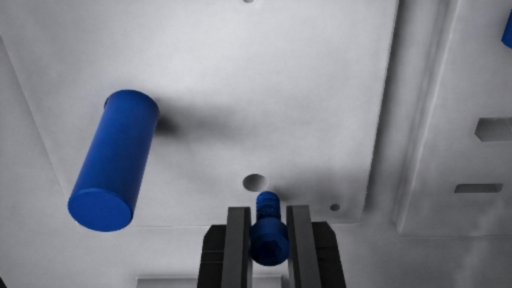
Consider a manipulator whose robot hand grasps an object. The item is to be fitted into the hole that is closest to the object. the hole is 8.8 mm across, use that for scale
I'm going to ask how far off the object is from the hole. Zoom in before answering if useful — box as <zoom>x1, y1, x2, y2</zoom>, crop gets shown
<zoom>180, 140, 320, 280</zoom>
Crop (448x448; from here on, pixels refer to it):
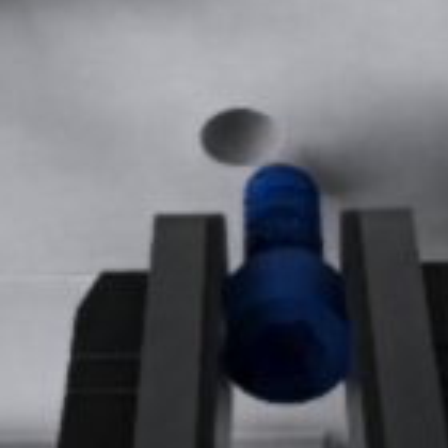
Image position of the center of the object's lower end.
(281, 193)
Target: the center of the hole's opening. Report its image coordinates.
(241, 138)
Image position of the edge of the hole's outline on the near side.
(241, 109)
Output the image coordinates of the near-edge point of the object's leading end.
(281, 161)
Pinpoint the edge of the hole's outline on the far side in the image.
(242, 166)
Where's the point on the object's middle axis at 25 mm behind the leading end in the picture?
(286, 331)
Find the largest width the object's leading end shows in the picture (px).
76 px
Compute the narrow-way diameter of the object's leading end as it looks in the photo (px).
64 px
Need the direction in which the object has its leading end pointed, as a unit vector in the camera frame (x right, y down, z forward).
[0.00, -0.43, 0.90]
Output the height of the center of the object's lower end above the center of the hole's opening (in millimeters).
4.4 mm
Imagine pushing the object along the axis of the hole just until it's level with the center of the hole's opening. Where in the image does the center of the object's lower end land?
(280, 164)
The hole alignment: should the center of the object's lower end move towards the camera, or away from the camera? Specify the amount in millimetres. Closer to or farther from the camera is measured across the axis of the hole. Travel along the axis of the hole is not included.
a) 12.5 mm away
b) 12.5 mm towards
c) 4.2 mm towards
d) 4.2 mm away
c
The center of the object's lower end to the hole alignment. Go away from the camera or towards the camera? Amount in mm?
towards, 4.2 mm
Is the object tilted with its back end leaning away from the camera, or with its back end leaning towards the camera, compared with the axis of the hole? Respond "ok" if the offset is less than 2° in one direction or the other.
towards
